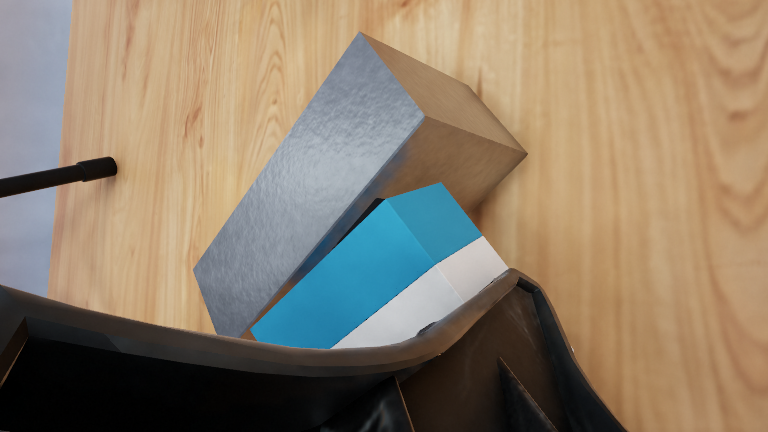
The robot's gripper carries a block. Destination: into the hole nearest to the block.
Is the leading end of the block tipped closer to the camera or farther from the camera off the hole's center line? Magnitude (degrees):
closer, 17 degrees

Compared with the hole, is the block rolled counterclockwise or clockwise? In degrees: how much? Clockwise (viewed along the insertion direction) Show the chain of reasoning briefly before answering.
Across its leading end, its midline runs from (285, 311) to (416, 189)
Matched to the hole, that would run from (283, 312) to (417, 189)
So it's rolled about 2° counterclockwise
=> counterclockwise, 2 degrees

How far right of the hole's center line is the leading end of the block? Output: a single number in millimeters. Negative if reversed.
-1.2

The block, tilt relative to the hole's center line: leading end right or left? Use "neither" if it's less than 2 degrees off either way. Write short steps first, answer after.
Leading end at (343, 257)
20 mm back along its center line: (384, 314)
If it were straight, that would be at (375, 314)
The difference has a component of 8.1 px right
At about 3.63 px/mm, that's 8.1 / 3.63 = 2.2 mm
Its tail end leans asin(2.2 / 20) = 6° that way, so its leading end points left
=> left

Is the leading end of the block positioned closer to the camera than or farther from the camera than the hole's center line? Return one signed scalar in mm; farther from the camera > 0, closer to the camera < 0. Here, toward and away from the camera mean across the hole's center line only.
-30.5

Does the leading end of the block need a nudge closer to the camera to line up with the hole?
no

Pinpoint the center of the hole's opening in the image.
(352, 265)

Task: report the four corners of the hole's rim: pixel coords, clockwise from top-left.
(376, 197), (440, 207), (335, 316), (267, 323)

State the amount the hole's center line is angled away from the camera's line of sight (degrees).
65 degrees

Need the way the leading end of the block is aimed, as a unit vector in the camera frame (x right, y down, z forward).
[-0.59, -0.79, 0.19]

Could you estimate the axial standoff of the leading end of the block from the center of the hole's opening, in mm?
10.6 mm

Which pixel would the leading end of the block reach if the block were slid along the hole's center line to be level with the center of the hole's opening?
(328, 229)
